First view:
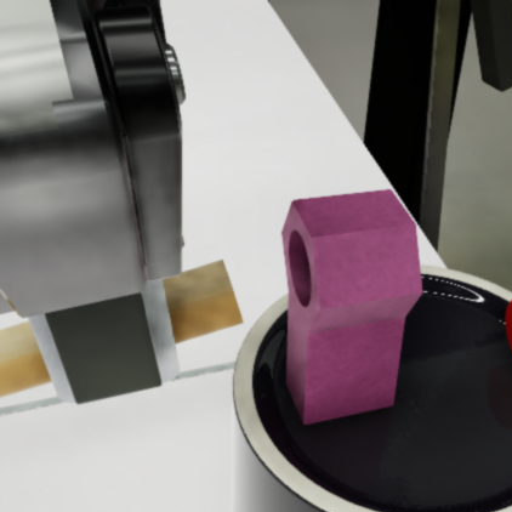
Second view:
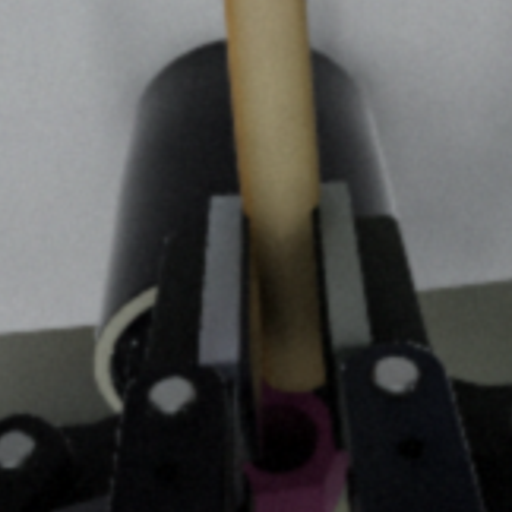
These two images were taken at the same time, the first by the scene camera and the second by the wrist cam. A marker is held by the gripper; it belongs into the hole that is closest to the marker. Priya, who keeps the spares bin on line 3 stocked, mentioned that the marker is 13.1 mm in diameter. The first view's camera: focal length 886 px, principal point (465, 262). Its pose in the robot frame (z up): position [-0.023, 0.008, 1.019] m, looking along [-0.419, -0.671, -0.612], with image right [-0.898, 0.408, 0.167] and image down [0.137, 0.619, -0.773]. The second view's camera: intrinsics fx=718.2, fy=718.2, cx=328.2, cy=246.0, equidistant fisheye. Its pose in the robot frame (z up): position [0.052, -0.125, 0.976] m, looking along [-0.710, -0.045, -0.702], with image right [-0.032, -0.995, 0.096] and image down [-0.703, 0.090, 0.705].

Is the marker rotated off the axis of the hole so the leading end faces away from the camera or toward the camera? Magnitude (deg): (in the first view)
9° toward
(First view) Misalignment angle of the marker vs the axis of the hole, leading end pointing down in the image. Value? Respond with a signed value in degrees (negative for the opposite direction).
-9
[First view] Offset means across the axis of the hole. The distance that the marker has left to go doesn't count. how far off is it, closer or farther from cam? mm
farther, 8.7 mm
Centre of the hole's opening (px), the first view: (299, 268)
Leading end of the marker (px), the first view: (233, 291)
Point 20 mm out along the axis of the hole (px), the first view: (192, 284)
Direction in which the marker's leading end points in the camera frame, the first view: [0.91, -0.30, 0.27]
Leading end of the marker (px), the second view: (297, 366)
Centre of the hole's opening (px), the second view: (278, 437)
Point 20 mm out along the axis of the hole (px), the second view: (267, 377)
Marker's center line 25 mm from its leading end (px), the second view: (286, 249)
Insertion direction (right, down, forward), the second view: [0.03, 0.70, 0.71]
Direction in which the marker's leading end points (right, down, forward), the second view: [0.05, 0.84, 0.54]
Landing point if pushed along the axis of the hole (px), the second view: (301, 401)
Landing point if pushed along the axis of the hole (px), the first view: (290, 282)
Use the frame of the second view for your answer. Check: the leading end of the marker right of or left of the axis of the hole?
Right
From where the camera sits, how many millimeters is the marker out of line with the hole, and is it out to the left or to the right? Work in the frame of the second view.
5.3 mm, to the right
